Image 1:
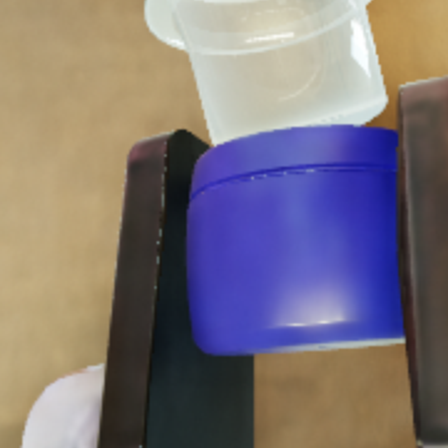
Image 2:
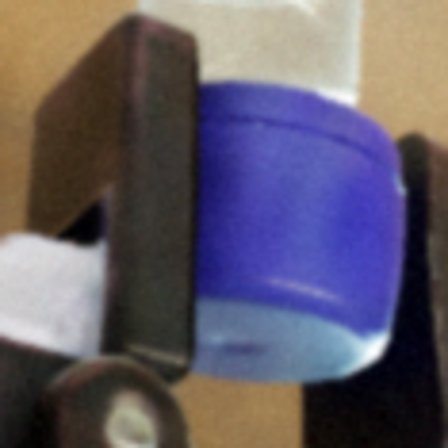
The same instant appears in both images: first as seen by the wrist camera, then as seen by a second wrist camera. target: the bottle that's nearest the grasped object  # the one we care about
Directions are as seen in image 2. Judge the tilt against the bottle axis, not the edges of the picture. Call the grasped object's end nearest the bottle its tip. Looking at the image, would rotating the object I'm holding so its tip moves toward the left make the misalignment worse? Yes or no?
No

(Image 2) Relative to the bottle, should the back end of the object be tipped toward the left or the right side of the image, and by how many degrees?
Toward the right side, 6 degrees

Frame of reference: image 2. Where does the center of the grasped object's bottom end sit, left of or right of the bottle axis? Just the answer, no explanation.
Right

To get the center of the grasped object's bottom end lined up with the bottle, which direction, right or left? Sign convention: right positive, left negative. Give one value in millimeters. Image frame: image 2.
-1.5

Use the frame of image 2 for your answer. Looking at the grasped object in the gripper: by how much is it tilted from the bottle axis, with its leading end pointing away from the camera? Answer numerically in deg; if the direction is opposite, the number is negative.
8

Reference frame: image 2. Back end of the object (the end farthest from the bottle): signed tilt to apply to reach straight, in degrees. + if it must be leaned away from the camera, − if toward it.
8°

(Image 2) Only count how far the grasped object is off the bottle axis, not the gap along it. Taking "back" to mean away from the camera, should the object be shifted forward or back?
back

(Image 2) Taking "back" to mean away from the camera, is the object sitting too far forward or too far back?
too far forward
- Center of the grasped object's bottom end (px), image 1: (311, 157)
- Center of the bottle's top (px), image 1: (300, 122)
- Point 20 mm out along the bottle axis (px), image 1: (339, 280)
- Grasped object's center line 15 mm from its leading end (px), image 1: (320, 284)
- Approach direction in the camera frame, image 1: [-0.24, -0.90, 0.38]
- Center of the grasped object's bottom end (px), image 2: (261, 144)
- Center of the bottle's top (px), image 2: (248, 99)
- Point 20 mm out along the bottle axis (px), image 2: (244, 285)
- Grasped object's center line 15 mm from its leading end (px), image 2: (243, 279)
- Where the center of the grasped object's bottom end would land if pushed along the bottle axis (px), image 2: (262, 96)
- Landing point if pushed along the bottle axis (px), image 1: (301, 118)
